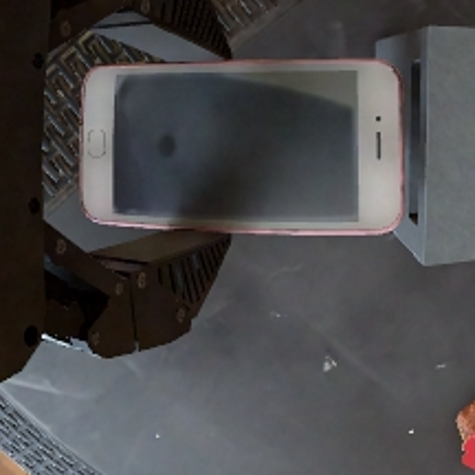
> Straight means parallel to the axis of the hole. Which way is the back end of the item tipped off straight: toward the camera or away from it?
The back end is tipped away from the camera.

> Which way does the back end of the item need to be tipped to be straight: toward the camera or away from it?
The back end needs to be tipped toward the camera.

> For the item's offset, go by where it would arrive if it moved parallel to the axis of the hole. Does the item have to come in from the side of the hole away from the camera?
No

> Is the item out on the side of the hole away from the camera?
No
